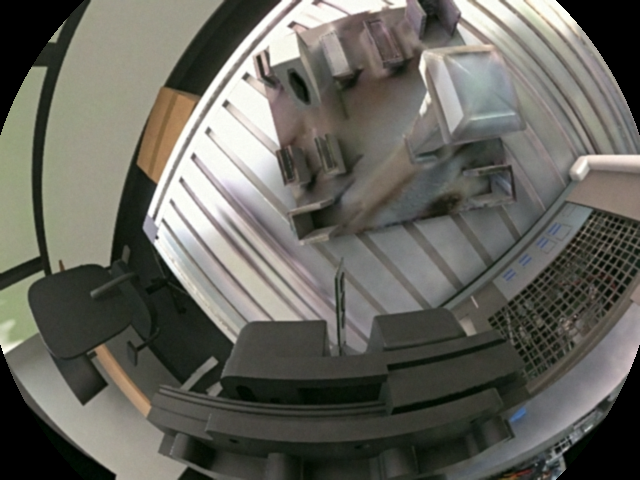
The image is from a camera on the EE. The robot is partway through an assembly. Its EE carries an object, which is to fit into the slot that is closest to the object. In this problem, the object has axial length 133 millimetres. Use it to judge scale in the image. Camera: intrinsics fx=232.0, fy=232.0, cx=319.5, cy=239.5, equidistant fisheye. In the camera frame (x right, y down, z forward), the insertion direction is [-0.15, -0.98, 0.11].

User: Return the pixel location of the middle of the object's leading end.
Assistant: (339, 266)

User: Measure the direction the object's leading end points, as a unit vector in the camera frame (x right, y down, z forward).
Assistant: [-0.07, -0.96, -0.29]

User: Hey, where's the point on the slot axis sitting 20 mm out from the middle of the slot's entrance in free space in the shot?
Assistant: (303, 107)

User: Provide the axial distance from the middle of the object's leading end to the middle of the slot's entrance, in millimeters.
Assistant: 131.0 mm

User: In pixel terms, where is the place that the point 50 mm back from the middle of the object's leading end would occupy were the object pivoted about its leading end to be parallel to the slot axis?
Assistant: (351, 344)

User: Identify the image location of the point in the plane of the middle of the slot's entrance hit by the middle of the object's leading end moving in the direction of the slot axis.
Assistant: (309, 93)

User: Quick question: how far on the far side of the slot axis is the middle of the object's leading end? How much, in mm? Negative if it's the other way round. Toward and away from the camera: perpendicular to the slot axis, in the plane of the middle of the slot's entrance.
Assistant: 7.7

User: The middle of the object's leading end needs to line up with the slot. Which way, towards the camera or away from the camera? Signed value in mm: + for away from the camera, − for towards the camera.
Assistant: -7.7

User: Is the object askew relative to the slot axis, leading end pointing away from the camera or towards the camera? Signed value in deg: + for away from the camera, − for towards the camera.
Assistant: -23

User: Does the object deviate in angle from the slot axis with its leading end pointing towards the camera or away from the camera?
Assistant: Towards

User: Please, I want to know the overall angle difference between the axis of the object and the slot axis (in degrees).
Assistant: 23°
